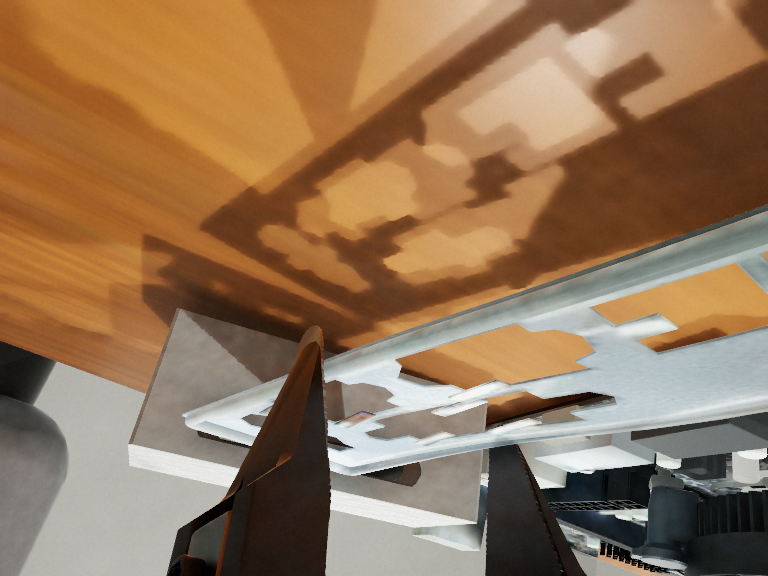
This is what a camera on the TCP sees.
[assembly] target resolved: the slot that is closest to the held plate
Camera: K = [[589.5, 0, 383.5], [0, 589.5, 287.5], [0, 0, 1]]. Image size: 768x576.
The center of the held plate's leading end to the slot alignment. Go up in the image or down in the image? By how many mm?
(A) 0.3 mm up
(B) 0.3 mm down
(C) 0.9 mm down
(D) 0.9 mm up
D
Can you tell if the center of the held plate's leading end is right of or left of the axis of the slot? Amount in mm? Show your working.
Leading end at (272, 449), slot at (315, 452)
Gap along the axis ≈ 8.5 mm
Pushed straight in, it lands at (266, 453)
Its miss has a component of 48.4 px left
Scale that way ≈ 3.62 px/mm
Offset = 48.4 / 3.62 = 13.4 mm
=> left, 13.4 mm
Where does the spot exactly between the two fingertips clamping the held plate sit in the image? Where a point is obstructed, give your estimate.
(415, 386)
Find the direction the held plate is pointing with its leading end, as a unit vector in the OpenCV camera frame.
[-0.63, 0.31, 0.71]
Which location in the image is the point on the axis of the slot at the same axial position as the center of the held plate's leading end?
(323, 448)
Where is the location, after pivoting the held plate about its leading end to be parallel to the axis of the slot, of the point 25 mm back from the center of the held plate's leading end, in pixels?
(295, 433)
